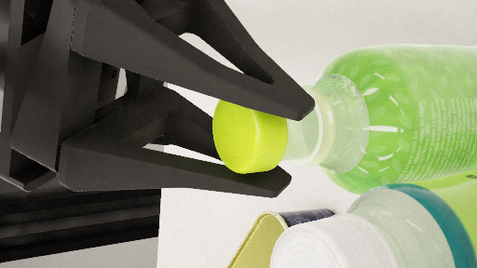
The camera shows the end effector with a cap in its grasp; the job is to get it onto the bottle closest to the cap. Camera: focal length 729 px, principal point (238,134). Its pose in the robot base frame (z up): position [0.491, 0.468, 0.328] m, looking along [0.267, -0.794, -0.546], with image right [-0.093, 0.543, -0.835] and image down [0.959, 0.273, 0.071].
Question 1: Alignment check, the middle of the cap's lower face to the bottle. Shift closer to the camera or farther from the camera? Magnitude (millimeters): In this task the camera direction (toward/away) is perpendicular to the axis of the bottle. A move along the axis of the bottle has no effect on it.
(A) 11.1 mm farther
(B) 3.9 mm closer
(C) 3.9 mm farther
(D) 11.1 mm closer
A
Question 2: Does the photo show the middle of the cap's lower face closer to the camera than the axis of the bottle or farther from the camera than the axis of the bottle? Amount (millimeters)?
closer, 11.1 mm
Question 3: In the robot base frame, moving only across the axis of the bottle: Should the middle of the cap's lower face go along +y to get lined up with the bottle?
no
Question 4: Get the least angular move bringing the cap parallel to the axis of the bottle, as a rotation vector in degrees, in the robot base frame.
[2, -1, 0]
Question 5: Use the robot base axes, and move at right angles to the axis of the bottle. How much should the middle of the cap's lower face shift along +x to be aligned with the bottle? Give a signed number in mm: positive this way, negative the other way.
3.6
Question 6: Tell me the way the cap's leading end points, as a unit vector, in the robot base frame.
[-0.01, -0.03, -1.00]
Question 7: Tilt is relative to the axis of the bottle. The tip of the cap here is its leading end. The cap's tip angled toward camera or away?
away
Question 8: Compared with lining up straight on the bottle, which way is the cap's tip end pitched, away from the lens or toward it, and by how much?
Away from the lens, 1.7°
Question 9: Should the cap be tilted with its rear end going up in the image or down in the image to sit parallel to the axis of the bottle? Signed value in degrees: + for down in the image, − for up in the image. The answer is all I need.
-1.3
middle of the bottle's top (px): (276,127)
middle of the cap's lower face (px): (261,128)
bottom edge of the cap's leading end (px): (265,171)
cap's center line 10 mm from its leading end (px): (238,131)
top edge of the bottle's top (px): (273,94)
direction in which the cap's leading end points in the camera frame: [0.82, -0.09, 0.57]
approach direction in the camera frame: [0.83, -0.07, 0.55]
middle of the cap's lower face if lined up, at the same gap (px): (244,130)
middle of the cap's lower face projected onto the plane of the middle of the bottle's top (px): (293,126)
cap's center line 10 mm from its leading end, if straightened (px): (237,130)
